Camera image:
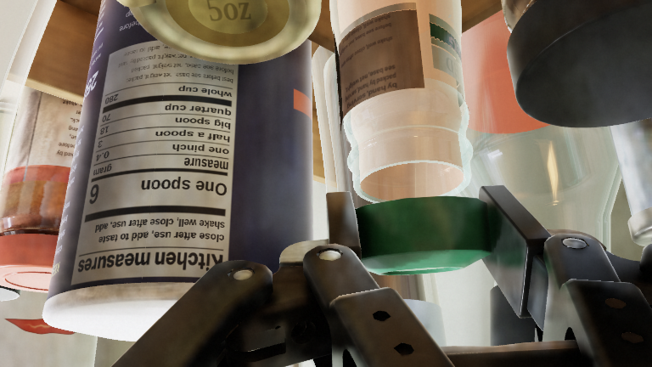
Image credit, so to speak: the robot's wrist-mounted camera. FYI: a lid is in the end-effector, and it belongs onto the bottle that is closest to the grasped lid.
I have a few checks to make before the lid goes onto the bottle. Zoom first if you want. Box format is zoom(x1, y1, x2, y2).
zoom(310, 110, 530, 330)
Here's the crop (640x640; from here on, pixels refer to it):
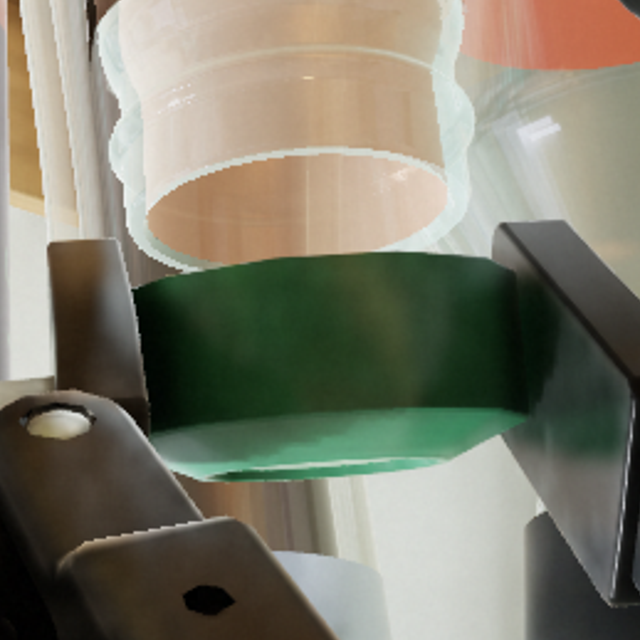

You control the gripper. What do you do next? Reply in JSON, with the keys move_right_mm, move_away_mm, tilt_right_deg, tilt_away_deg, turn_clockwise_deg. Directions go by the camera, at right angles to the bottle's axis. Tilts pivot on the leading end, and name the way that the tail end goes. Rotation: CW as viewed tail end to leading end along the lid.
{"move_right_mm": -0.1, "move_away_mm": -0.3, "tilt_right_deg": 0, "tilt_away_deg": -10, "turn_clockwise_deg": 0}

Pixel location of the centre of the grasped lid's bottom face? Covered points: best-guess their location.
[304, 294]

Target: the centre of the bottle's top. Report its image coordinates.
[296, 220]

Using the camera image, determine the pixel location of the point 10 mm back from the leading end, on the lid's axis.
[314, 393]

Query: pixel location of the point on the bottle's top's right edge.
[472, 205]

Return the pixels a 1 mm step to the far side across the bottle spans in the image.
3.8

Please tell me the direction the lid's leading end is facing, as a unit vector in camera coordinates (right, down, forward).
[-0.06, -0.97, 0.23]

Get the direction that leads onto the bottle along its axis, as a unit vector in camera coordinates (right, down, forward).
[-0.02, -0.92, 0.40]

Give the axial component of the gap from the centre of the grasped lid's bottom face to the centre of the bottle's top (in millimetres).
7.9 mm

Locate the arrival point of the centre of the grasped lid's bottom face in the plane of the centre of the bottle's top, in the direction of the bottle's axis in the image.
[298, 221]

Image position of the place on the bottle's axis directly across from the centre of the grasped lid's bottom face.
[303, 293]

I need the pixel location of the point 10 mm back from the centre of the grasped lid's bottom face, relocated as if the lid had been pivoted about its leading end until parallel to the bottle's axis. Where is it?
[313, 390]
